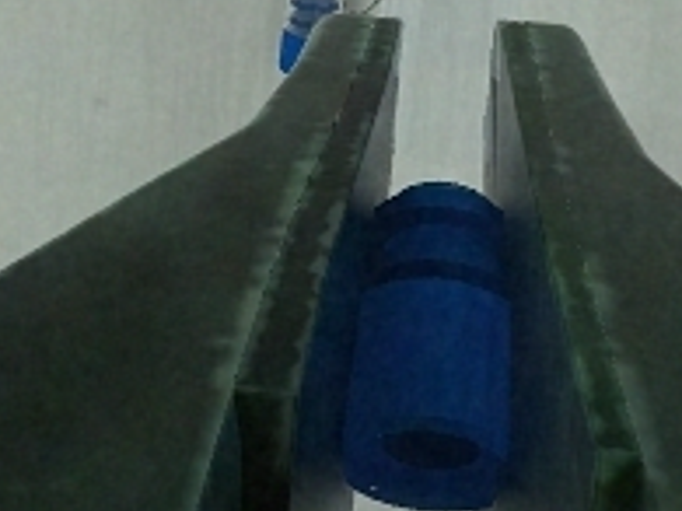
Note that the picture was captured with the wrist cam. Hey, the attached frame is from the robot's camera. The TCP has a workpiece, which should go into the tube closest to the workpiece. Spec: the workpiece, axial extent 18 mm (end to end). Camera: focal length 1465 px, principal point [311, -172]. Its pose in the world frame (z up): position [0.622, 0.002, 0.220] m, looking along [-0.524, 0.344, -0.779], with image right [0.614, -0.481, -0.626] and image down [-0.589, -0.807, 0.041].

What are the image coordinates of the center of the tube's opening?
[447, 112]
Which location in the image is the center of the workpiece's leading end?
[442, 214]
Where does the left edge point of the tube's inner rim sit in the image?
[378, 106]
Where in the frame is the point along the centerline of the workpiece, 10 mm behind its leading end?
[435, 347]
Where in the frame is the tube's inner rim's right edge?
[517, 118]
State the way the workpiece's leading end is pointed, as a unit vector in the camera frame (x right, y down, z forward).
[0.11, -0.65, 0.75]
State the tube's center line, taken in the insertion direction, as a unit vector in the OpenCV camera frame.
[0.13, -0.58, 0.80]
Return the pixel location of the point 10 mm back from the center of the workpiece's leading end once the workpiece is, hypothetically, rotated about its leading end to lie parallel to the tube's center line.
[434, 339]
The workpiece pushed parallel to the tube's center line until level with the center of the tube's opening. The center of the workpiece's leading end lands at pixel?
[449, 108]
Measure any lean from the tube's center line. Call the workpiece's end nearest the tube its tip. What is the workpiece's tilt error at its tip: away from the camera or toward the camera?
The tip is off by 5° toward the camera.
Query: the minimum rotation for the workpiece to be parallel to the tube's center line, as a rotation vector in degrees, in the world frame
[-4, 2, 2]
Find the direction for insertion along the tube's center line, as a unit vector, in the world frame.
[0.00, 0.69, -0.73]
